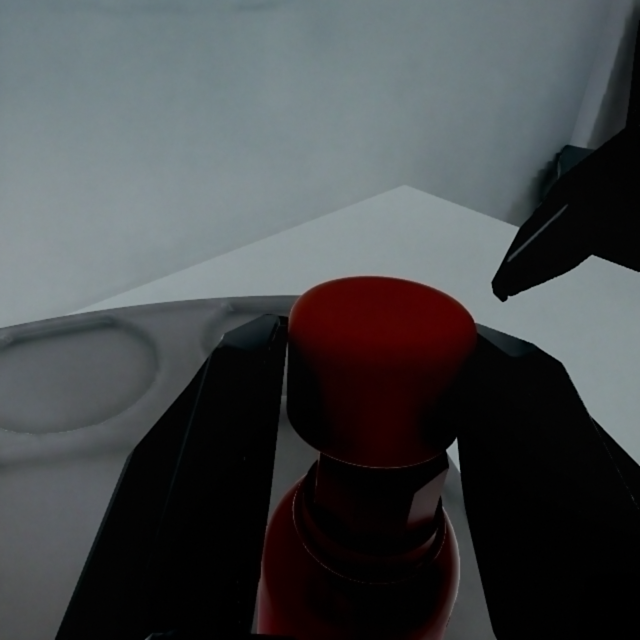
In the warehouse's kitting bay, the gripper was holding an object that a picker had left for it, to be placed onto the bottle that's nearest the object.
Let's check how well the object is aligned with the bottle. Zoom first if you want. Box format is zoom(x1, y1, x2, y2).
zoom(270, 270, 610, 610)
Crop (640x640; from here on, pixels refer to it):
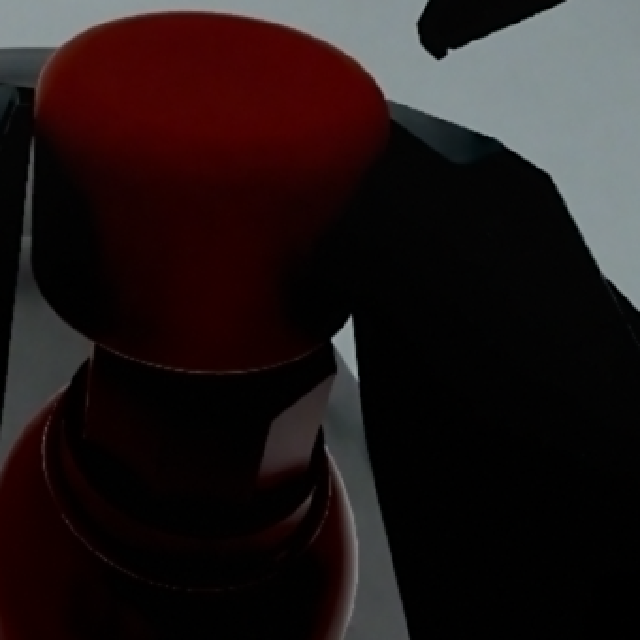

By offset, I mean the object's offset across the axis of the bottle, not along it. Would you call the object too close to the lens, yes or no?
Yes

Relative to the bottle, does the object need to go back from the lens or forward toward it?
Back from the lens, 2.1 mm.

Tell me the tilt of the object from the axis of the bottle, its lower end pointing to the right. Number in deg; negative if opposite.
3

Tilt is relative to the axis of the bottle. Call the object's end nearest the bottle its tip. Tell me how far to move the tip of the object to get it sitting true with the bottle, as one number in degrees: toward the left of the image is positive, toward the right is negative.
3°

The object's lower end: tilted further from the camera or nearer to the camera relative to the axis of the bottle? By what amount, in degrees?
Nearer, 6°

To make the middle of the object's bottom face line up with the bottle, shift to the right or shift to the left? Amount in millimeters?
Right, 3.1 mm

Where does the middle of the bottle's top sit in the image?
[214, 319]

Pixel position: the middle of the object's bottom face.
[192, 264]

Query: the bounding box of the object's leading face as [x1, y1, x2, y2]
[31, 179, 356, 375]

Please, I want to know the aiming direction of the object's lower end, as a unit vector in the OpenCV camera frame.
[-0.05, 0.89, 0.46]

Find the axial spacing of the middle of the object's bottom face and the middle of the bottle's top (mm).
8.5 mm

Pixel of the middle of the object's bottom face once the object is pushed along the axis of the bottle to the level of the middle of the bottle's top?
[181, 328]

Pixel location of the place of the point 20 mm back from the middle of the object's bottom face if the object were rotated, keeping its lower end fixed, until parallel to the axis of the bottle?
[224, 88]
